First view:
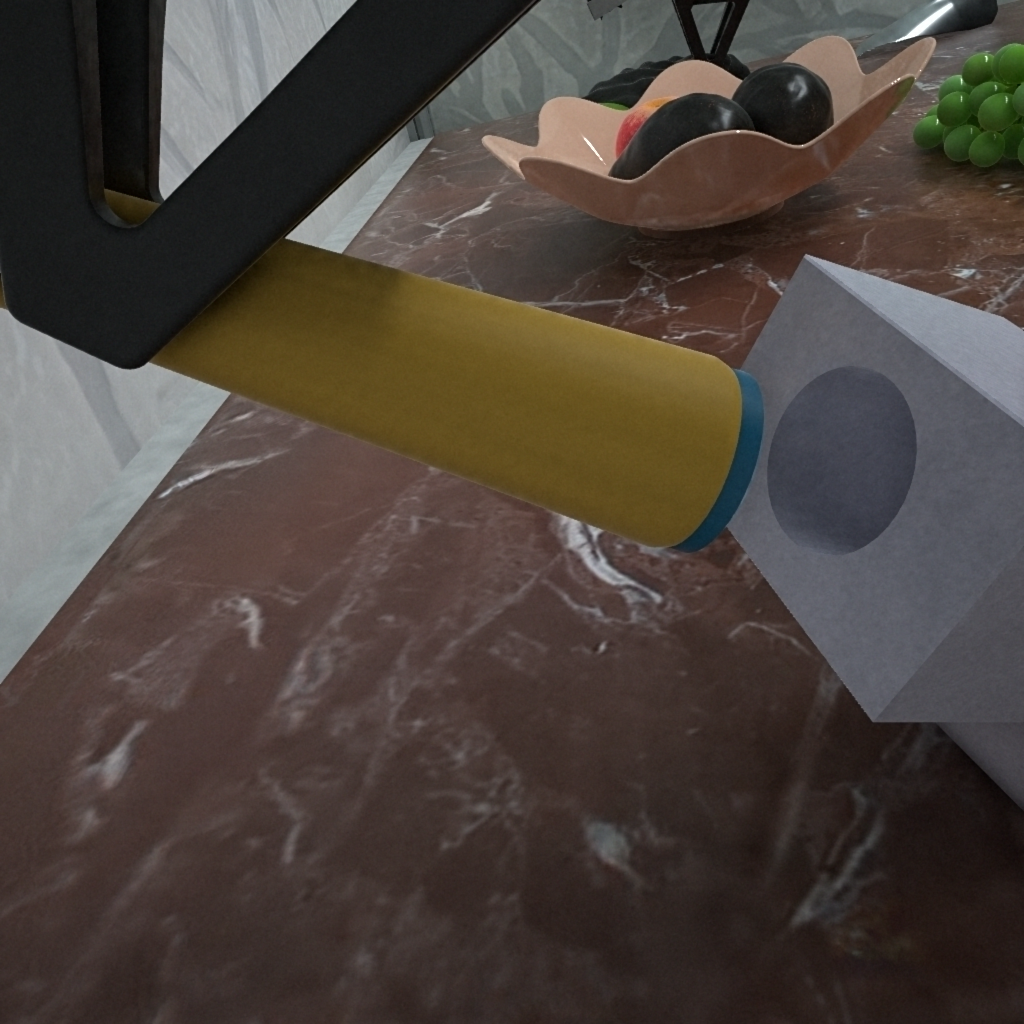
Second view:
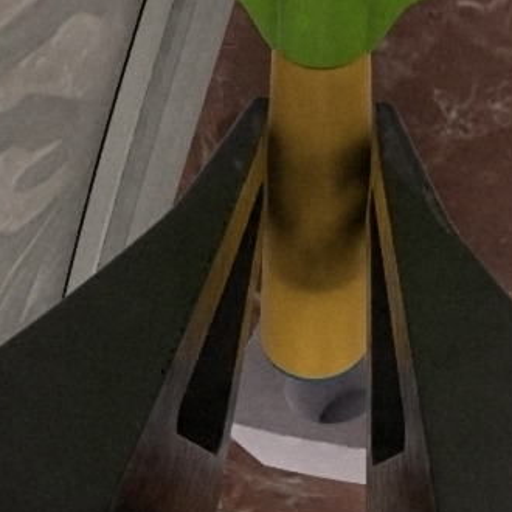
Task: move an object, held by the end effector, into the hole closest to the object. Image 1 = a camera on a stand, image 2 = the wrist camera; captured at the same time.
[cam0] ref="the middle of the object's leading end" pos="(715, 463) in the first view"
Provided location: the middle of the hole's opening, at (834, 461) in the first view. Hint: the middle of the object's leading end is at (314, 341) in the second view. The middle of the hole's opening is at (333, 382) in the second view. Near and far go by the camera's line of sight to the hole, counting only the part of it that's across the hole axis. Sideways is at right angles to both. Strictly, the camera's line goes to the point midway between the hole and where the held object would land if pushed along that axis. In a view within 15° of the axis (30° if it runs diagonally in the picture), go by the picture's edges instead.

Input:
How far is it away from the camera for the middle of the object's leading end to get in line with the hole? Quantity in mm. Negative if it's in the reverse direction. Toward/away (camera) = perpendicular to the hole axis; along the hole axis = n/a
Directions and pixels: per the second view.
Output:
-3

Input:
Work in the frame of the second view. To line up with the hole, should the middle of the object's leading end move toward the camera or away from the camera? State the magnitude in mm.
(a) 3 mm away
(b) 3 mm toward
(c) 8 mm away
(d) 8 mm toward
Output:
b
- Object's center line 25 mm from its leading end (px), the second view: (315, 301)
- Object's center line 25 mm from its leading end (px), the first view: (551, 410)

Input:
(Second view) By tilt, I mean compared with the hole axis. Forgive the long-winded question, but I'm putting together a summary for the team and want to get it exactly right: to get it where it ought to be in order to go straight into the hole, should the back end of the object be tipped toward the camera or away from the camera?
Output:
Away
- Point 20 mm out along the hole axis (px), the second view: (316, 354)
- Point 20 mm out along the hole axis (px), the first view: (731, 442)
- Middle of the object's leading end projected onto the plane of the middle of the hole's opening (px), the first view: (827, 482)

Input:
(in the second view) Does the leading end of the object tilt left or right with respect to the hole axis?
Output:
Left
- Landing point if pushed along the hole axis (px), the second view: (333, 372)
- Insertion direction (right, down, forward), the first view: [0.89, 0.11, 0.45]

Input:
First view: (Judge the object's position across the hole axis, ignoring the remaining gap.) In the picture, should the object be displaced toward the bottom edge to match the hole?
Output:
No

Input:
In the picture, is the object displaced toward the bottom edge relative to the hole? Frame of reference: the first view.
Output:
Yes
